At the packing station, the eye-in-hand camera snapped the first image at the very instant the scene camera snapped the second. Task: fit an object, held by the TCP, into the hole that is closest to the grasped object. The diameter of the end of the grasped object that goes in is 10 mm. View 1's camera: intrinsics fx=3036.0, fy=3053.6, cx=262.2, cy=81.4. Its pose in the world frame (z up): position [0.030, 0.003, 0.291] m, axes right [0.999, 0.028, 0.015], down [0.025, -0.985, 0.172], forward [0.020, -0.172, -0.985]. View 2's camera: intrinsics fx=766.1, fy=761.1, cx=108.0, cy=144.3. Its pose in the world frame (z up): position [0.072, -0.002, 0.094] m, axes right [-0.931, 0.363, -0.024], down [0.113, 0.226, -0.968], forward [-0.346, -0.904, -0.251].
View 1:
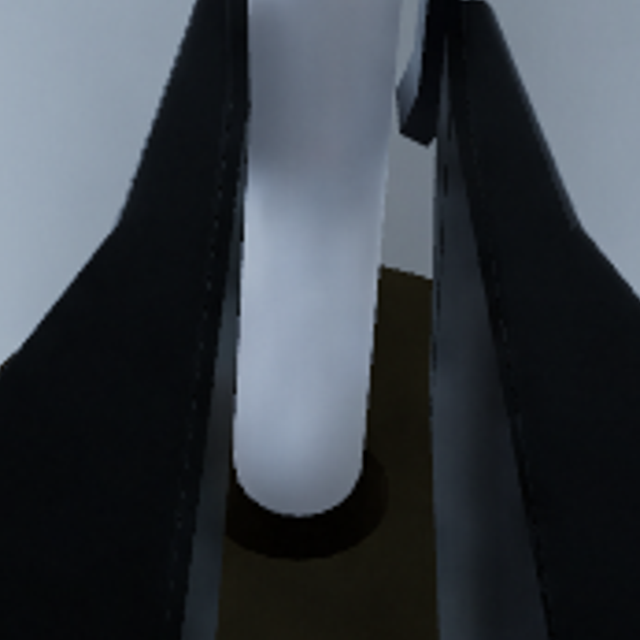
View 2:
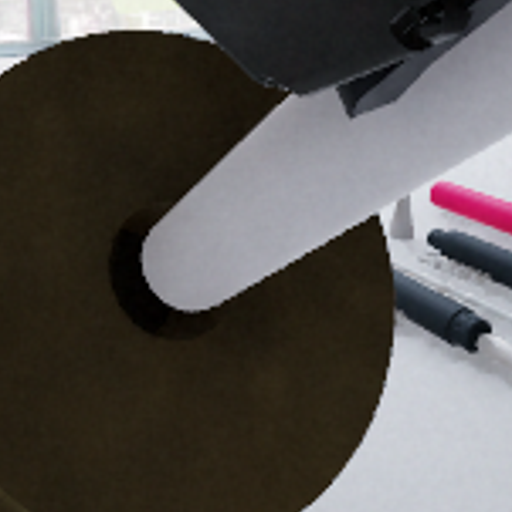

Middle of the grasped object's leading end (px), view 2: (186, 263)
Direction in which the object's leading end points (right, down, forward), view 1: [-0.03, 0.67, 0.74]
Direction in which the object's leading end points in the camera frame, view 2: [-0.28, 0.41, 0.87]
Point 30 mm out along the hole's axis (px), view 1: (308, 201)
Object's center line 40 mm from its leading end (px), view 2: (444, 67)
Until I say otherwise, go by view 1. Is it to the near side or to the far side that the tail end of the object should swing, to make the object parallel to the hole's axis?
Far side
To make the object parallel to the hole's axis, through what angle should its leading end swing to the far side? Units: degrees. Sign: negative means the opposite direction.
-9
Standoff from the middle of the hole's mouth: 3.1 mm
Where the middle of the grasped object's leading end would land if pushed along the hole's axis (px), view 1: (296, 490)
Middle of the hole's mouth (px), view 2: (176, 268)
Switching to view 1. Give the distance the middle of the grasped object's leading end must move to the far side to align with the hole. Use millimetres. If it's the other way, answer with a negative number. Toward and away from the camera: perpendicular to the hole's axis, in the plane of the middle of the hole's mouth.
0.2
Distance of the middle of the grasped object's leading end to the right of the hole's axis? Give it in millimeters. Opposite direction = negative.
0.1
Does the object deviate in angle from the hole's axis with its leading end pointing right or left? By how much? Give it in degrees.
Left, 1°
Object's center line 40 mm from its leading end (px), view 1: (319, 122)
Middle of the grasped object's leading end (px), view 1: (297, 463)
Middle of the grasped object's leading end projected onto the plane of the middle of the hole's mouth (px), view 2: (175, 267)
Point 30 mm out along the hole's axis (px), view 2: (344, 215)
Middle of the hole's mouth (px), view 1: (295, 489)
